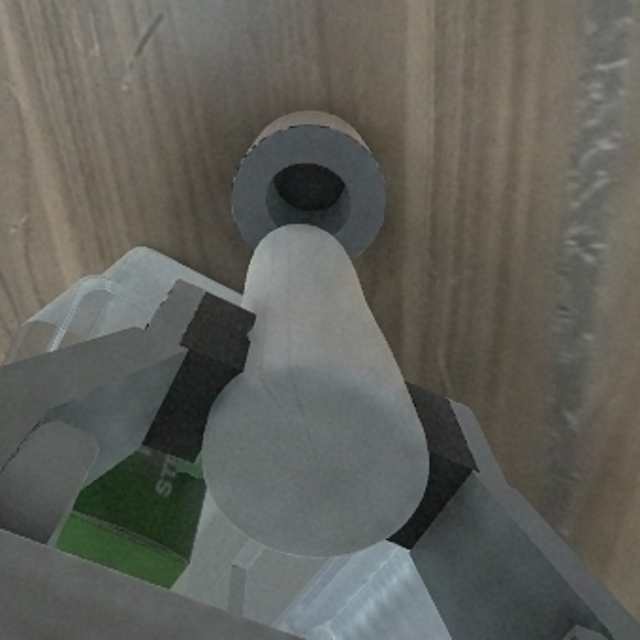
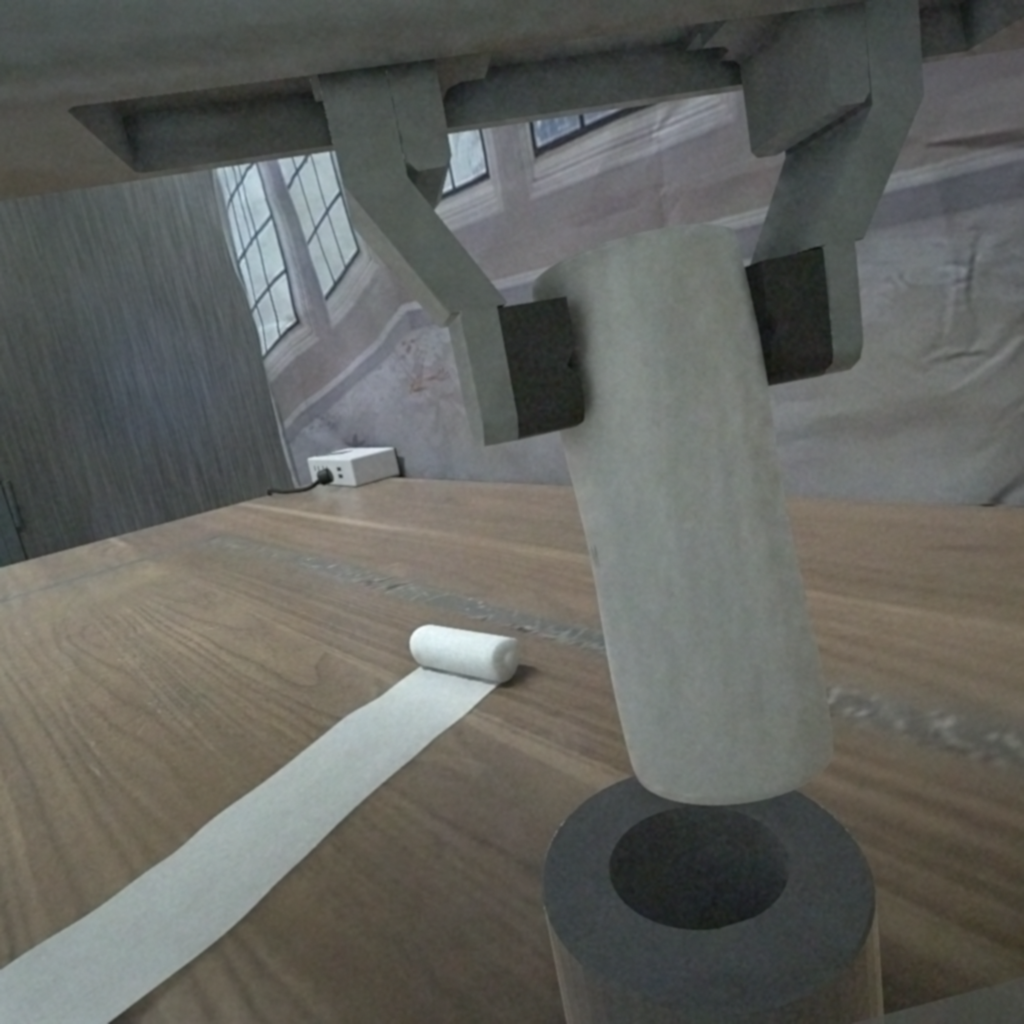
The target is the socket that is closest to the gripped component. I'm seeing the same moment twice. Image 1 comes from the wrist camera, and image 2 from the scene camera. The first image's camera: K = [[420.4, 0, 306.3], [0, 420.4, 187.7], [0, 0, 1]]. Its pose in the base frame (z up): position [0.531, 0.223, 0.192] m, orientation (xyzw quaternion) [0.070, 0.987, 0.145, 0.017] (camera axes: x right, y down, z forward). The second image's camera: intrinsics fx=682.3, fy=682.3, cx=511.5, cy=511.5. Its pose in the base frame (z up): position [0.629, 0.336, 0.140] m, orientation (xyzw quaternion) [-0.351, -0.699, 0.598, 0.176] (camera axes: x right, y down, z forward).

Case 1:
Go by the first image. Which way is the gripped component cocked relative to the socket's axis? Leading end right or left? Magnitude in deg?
3° left
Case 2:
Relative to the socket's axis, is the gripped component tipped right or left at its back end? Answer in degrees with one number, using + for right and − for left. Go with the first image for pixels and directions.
3
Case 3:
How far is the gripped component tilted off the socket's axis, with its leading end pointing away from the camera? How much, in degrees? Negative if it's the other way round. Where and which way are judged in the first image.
8
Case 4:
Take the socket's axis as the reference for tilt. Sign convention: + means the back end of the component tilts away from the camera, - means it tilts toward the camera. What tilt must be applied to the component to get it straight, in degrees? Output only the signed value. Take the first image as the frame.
+8
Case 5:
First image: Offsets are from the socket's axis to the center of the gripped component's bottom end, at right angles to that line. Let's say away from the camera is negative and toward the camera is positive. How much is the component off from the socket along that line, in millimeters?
-12.3 mm
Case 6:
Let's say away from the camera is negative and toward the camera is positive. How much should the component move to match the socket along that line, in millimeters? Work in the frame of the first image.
+12.3 mm
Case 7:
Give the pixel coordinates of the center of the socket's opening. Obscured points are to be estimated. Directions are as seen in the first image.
(308, 202)
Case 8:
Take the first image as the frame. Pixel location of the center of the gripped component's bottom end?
(301, 267)
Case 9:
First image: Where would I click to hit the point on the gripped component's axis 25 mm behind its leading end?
(303, 300)
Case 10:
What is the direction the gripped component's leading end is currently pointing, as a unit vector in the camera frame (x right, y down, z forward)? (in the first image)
[-0.04, -0.15, 0.99]
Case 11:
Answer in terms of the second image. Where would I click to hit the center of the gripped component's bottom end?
(731, 758)
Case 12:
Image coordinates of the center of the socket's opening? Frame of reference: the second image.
(696, 861)
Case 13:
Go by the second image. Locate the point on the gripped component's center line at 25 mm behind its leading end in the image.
(700, 606)
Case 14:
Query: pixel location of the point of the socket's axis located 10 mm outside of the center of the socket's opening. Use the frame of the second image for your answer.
(690, 814)
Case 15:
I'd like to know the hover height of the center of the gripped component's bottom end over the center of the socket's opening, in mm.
27.8
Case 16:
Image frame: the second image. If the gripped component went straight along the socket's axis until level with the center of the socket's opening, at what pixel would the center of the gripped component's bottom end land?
(747, 903)
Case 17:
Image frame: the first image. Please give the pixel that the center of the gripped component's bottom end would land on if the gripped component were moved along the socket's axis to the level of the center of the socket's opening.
(303, 233)
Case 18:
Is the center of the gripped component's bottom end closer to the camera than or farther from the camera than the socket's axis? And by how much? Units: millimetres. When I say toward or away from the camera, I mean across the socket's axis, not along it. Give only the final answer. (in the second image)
9.7 mm closer
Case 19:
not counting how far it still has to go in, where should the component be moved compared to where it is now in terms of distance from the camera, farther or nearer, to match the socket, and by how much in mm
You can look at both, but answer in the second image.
farther, 9.7 mm
